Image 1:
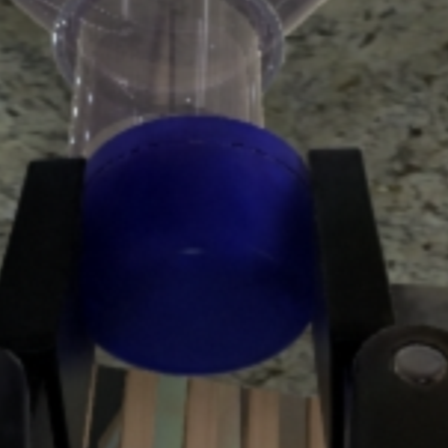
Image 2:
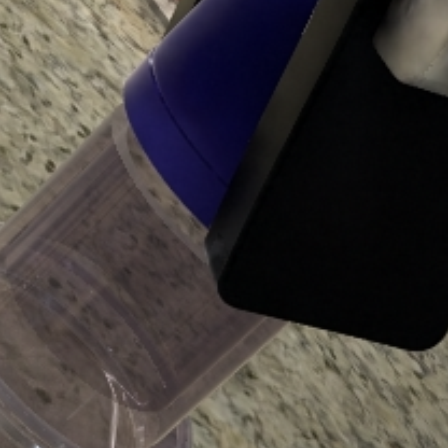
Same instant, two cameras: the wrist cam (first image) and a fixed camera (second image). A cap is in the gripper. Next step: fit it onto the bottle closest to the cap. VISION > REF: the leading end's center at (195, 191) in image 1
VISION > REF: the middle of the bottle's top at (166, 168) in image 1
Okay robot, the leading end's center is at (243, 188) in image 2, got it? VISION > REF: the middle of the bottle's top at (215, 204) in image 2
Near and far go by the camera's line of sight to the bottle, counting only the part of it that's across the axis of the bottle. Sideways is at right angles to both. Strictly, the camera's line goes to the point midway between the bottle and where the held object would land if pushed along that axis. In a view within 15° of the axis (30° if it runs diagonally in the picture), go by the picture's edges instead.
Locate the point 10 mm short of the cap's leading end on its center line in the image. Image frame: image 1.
(196, 255)
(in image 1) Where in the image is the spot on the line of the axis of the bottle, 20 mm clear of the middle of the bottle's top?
(162, 305)
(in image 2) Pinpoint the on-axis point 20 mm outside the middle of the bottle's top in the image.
(373, 51)
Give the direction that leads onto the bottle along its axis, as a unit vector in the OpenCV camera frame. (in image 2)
[-0.65, 0.63, 0.43]
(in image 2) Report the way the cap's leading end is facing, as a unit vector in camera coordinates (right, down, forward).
[-0.64, 0.64, 0.43]
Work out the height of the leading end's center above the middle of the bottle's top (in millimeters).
1.5 mm
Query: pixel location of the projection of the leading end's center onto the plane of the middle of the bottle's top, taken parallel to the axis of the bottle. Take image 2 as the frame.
(233, 199)
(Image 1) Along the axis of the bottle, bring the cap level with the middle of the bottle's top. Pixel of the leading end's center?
(195, 182)
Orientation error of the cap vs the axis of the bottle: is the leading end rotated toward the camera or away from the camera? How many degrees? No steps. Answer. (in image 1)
away, 1.4 degrees
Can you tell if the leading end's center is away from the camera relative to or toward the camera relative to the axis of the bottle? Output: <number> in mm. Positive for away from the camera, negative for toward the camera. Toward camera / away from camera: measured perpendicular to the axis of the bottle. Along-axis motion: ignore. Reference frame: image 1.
2.7
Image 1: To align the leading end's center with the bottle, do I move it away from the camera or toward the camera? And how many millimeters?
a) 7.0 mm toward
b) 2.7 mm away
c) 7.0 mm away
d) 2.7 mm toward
d
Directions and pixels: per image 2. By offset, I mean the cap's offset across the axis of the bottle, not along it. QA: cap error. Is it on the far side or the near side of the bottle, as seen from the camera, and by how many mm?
Far side, 4.6 mm
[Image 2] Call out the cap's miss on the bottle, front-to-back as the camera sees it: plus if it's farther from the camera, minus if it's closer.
+4.6 mm
